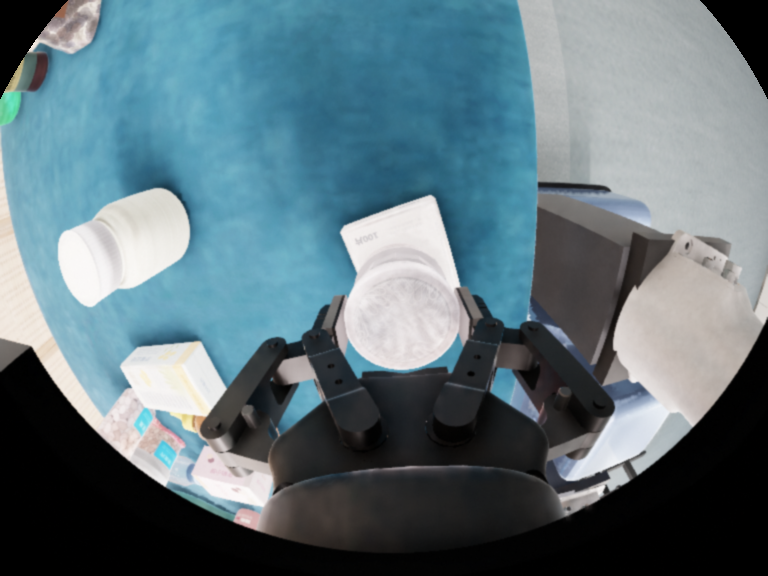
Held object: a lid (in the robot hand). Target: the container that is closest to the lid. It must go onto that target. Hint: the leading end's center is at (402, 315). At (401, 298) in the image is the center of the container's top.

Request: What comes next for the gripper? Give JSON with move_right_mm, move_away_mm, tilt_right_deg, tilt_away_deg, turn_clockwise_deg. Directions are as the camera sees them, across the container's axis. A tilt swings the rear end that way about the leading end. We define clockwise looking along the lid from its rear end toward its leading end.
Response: {"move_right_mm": 0.6, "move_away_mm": 2.7, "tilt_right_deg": 1, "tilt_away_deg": 5, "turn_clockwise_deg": 0}
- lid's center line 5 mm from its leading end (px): (402, 319)
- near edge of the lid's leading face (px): (396, 261)
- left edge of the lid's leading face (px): (347, 319)
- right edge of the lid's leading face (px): (457, 309)
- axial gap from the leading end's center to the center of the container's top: 25.5 mm
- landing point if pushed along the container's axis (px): (400, 294)
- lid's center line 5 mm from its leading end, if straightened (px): (402, 319)
